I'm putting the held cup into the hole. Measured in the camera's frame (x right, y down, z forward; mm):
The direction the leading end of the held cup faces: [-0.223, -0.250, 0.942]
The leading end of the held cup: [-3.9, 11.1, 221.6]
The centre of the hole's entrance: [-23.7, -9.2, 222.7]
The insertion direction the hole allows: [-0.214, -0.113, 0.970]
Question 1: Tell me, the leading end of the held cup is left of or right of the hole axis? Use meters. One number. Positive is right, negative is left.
0.0186
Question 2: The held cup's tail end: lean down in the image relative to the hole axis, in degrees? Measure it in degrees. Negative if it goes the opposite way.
8
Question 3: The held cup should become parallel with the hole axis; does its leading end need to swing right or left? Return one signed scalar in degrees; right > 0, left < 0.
1
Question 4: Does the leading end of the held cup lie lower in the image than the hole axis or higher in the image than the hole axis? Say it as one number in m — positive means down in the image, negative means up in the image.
0.0200
